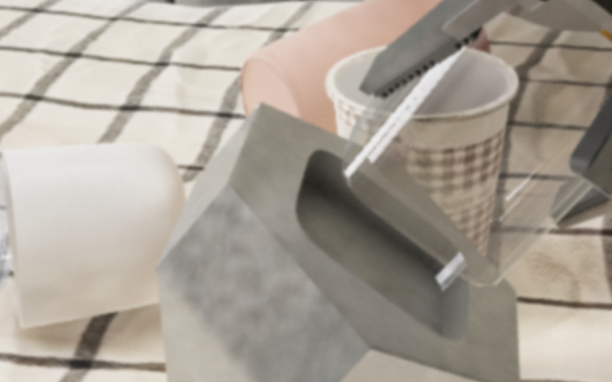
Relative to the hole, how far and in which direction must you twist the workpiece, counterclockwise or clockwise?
Twist it 3° counterclockwise.

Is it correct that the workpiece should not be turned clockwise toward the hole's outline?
Yes

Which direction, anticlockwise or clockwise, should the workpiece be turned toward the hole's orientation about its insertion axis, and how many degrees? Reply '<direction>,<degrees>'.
anticlockwise,3
